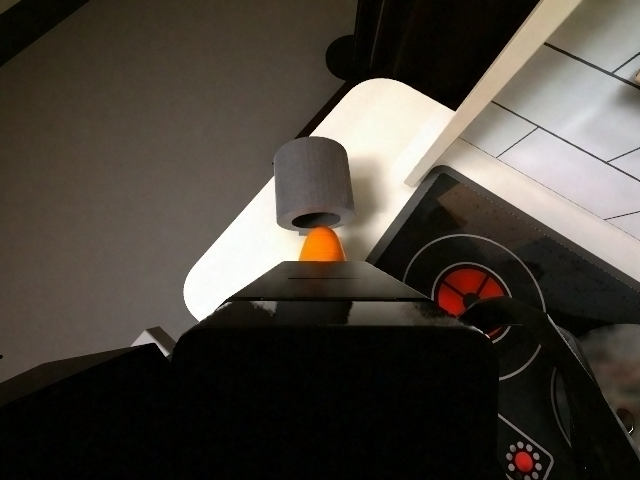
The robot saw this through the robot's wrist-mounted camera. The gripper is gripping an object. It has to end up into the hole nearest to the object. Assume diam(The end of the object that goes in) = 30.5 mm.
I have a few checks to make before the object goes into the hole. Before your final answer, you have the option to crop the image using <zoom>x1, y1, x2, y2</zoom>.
<zoom>270, 190, 380, 300</zoom>
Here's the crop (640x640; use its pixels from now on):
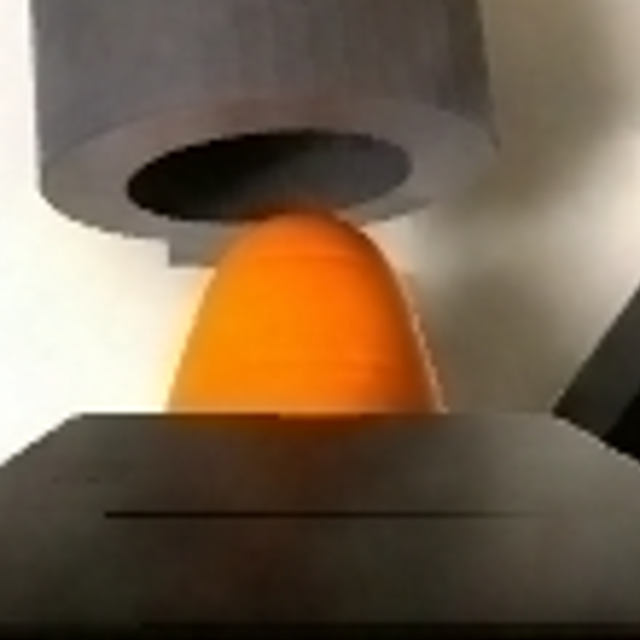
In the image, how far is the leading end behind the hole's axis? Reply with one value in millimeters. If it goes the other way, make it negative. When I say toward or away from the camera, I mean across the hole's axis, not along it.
-1.7
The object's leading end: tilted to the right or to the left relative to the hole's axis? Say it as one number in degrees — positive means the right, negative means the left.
6
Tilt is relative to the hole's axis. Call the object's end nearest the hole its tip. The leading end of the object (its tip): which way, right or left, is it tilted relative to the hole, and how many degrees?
Right, 6°
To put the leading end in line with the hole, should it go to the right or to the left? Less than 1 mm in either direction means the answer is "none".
Left
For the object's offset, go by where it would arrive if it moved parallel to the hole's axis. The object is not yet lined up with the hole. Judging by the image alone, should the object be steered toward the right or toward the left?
Toward the left
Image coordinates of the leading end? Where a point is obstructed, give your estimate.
(306, 216)
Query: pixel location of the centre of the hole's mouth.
(270, 182)
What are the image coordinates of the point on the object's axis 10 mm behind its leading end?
(305, 304)
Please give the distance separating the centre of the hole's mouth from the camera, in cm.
13.2 cm
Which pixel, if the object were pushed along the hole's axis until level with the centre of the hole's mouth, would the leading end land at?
(302, 174)
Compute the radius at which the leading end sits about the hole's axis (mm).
4.1
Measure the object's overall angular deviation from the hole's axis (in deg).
6
